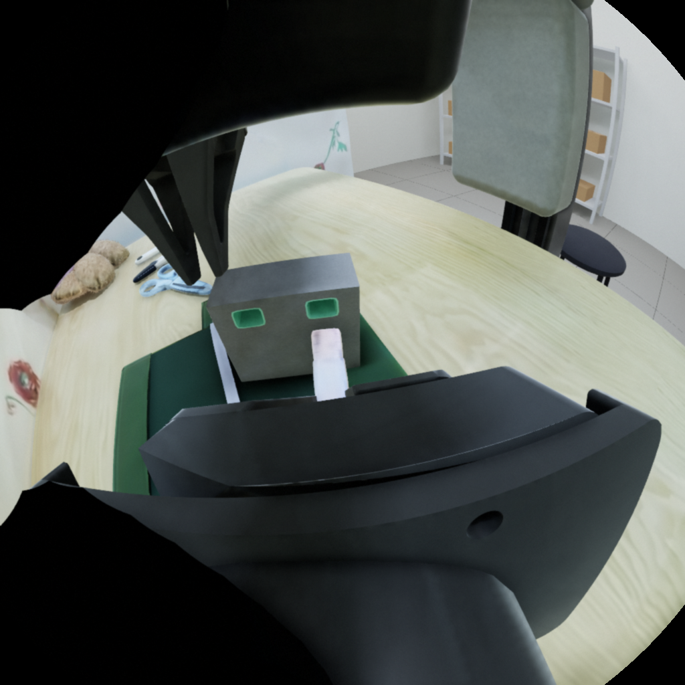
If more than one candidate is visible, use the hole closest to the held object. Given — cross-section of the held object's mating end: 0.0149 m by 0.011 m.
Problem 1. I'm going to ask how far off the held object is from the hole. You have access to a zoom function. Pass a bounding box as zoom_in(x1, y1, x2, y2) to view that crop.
zoom_in(250, 280, 400, 430)
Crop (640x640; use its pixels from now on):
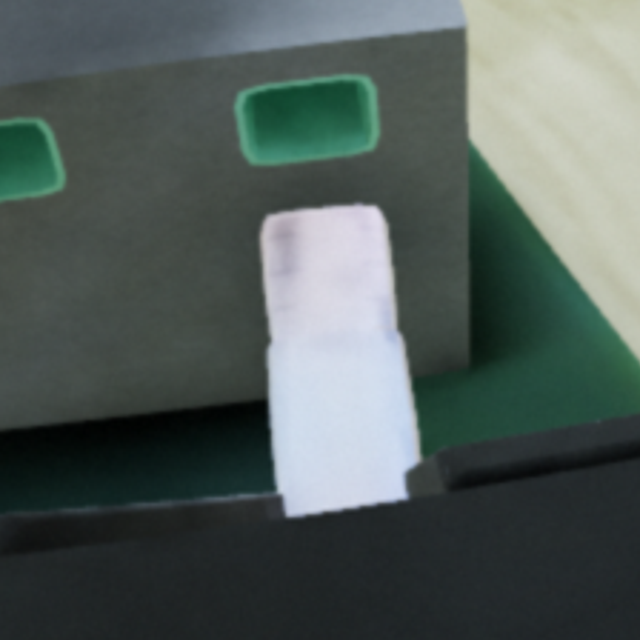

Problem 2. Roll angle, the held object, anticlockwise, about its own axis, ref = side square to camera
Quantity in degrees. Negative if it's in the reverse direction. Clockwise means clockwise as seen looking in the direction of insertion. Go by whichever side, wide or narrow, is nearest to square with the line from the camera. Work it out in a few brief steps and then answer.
Across its leading end, its midline runs from x=263, y=229 to x=381, y=218
Square to the camera, that would run from x=263, y=229 to x=381, y=217
So it's rolled about 1° clockwise
=> -1

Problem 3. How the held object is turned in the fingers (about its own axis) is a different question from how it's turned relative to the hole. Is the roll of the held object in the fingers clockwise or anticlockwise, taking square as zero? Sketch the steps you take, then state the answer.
Across its leading end, its midline runs from x=263, y=229 to x=381, y=218
Square in the fingers, that would run from x=264, y=233 to x=381, y=214
So it's rolled about 6° clockwise
=> clockwise

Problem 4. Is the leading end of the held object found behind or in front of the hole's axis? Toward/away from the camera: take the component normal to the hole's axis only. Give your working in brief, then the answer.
Leading end at x=322, y=223, hole at x=308, y=121
Gap along the axis ≈ 14.2 mm
Pushed straight in, it lands at x=312, y=146
Its miss has a component of 25.6 px away from the viewer
Scale that way ≈ 5.94 px/mm
Offset = 25.6 / 5.94 = 4.3 mm
=> behind

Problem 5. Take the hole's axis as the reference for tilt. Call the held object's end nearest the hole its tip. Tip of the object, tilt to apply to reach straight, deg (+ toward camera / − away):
-4°

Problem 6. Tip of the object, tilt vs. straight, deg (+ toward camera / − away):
4°

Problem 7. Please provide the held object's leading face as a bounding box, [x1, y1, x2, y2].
[260, 194, 382, 252]

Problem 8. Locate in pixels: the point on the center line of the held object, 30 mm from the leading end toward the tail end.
x=344, y=436

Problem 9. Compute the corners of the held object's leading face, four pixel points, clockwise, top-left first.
x=260, y=205, x=380, y=194, x=382, y=241, x=267, y=252

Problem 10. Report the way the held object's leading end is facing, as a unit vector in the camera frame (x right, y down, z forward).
[-0.11, -0.77, 0.63]

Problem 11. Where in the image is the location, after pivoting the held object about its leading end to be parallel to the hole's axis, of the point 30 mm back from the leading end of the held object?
x=348, y=425

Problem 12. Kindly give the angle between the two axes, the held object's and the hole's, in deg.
4°
